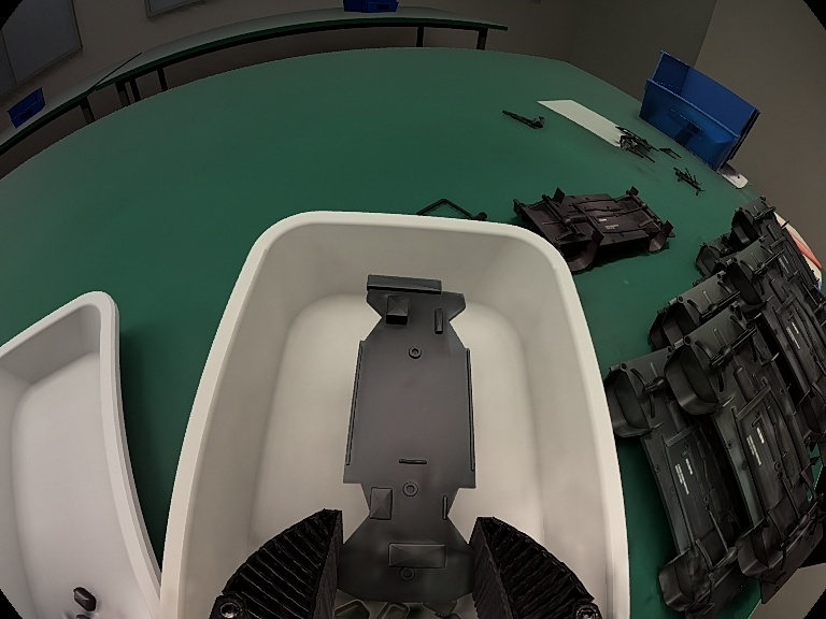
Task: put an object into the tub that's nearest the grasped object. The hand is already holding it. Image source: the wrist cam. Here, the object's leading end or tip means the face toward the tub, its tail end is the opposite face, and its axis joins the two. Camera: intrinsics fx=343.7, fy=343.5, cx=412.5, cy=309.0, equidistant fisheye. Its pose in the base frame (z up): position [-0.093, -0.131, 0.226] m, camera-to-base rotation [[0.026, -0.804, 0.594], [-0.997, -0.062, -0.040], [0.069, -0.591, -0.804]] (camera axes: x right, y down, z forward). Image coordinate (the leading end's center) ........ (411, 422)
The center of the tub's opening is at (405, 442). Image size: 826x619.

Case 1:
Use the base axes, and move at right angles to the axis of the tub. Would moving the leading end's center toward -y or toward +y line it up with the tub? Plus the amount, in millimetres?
2 mm +y
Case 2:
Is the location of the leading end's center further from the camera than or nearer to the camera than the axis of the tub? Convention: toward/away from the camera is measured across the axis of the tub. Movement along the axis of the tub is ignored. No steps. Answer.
Further
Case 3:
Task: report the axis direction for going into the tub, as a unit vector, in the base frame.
[0.00, 0.00, -1.00]
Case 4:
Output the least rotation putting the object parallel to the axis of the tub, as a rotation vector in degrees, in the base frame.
[-1, 1, 0]
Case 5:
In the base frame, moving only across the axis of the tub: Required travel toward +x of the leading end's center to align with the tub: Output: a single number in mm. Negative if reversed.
-7
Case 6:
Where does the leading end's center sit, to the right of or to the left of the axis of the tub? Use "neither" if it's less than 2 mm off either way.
neither
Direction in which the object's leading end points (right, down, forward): [-0.09, 0.58, 0.81]
